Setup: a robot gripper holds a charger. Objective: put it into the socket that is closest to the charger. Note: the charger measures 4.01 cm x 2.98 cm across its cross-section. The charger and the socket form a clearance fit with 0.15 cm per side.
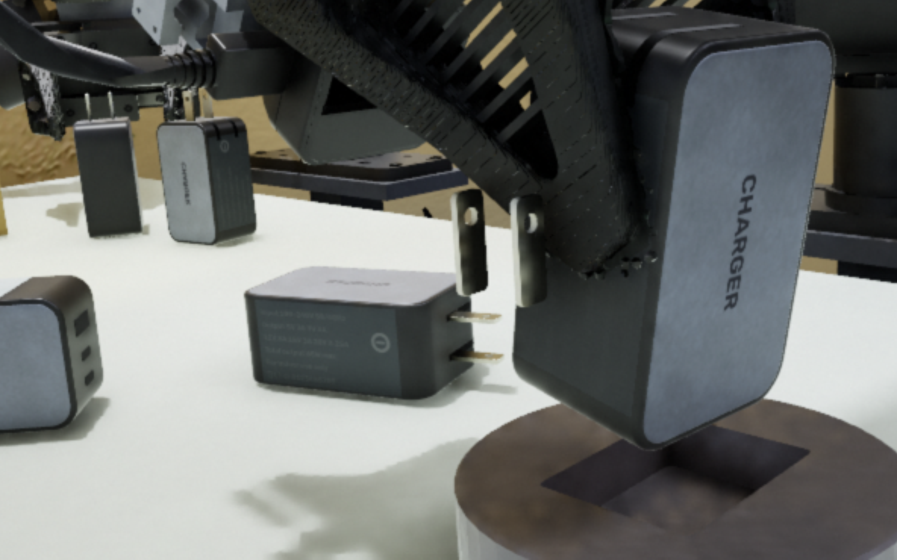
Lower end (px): (644, 393)
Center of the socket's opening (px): (677, 467)
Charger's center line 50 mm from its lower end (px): (678, 121)
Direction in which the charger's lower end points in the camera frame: [-0.05, 0.93, 0.36]
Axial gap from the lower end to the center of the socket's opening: 17.3 mm
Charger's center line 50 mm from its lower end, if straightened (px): (637, 114)
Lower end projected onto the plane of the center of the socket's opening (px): (647, 482)
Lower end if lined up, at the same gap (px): (675, 380)

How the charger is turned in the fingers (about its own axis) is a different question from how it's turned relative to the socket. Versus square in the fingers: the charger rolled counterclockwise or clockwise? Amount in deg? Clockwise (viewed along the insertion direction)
Clockwise, 1°

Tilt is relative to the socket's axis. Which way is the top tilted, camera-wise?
Toward the camera.

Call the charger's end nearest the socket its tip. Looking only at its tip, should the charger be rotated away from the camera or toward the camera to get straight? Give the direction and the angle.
Toward the camera, 7°

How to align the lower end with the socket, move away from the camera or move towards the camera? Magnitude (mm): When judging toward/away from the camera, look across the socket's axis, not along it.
Away, 6.9 mm

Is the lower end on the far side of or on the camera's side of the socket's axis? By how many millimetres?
Camera's side, 6.9 mm

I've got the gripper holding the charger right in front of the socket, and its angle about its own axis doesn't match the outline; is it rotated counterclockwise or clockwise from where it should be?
It's rotated 6° clockwise from where it should be.

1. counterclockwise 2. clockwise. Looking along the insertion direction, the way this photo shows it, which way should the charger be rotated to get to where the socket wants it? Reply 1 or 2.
1

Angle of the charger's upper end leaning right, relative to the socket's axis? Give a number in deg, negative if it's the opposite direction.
8

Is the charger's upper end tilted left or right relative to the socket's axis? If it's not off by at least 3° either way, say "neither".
Right

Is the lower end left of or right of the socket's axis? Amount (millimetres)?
Left, 5.6 mm
